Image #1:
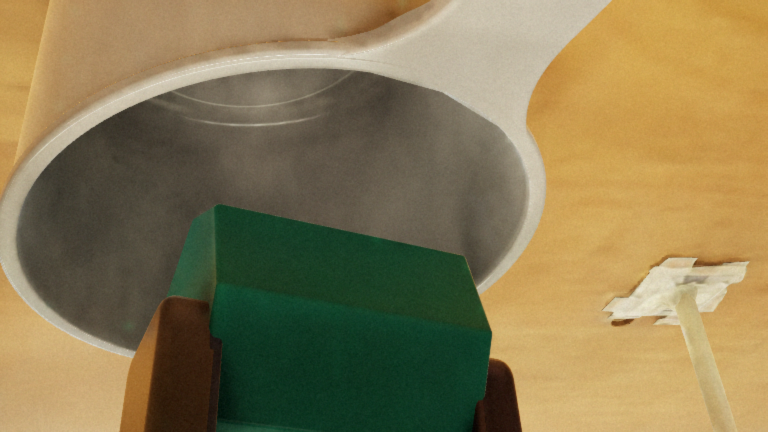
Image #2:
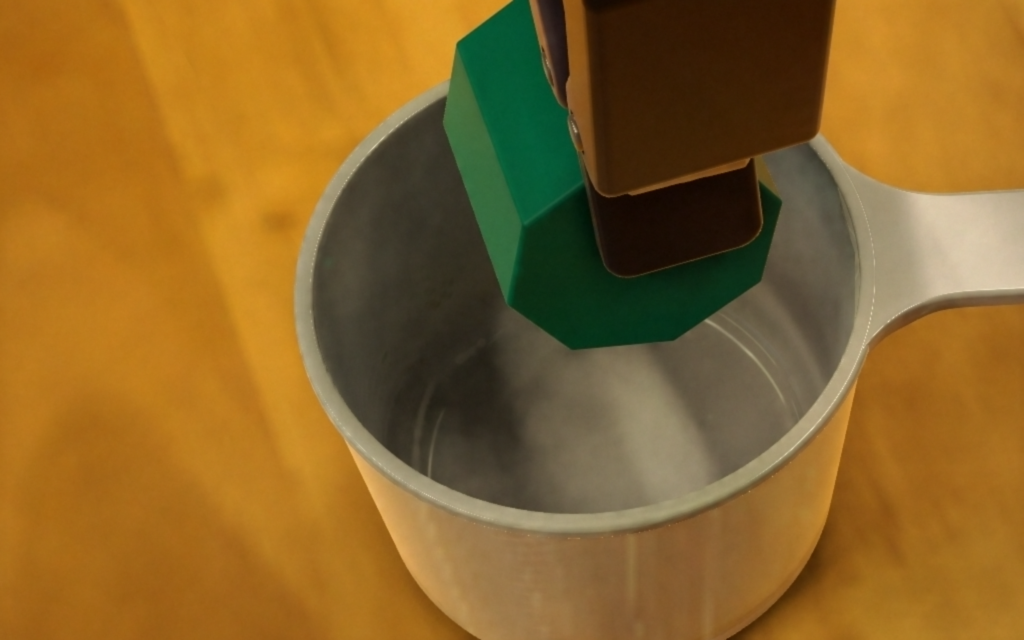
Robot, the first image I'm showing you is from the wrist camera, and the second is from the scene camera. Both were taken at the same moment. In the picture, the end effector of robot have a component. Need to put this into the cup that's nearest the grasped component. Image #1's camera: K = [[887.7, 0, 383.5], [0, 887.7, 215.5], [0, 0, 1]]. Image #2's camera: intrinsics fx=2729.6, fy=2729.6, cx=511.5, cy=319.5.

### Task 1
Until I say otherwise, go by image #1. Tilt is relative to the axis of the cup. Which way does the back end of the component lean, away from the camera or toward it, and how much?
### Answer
Toward the camera, 18 degrees.
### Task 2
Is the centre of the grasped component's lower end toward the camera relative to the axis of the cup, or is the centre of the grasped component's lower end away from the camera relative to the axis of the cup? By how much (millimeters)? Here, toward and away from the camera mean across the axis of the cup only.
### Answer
0.1 mm toward
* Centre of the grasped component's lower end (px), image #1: (296, 278)
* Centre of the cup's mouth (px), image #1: (285, 248)
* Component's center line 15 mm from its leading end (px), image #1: (306, 345)
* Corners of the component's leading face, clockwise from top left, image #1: (195, 208), (425, 256), (382, 338), (163, 301)
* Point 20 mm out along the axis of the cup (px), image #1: (300, 359)
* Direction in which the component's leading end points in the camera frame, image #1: [-0.18, -0.60, 0.78]
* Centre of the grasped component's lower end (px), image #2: (586, 254)
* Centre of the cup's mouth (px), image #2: (584, 272)
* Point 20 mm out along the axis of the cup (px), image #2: (574, 193)
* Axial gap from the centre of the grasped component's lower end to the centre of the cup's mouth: 6.0 mm
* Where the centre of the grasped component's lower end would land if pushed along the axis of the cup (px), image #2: (589, 276)
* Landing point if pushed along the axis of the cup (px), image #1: (292, 247)
